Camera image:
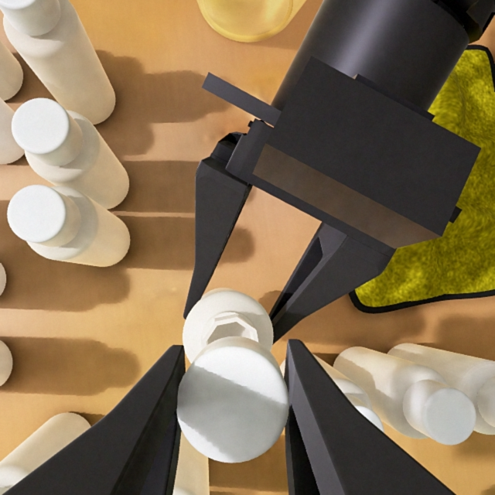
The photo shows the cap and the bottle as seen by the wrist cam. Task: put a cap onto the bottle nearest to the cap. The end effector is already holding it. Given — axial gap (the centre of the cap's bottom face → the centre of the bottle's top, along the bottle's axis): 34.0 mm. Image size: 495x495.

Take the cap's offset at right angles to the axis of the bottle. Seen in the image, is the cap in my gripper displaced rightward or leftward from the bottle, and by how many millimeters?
Leftward, 0.6 mm
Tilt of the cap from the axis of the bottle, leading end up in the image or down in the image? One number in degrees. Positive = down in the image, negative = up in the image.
1
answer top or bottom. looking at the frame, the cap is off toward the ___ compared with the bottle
bottom
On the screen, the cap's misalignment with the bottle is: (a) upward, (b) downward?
(b) downward
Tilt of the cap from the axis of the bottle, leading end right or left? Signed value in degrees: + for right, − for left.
4
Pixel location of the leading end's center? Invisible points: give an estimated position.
(235, 384)
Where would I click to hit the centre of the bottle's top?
(231, 346)
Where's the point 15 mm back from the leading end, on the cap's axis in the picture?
(233, 397)
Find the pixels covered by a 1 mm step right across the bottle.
3.0
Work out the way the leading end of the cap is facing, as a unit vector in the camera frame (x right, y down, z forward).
[0.00, 0.10, 1.00]
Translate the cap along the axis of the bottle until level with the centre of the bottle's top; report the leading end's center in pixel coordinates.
(229, 362)
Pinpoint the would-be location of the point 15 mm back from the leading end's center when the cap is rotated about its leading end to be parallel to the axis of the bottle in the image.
(238, 398)
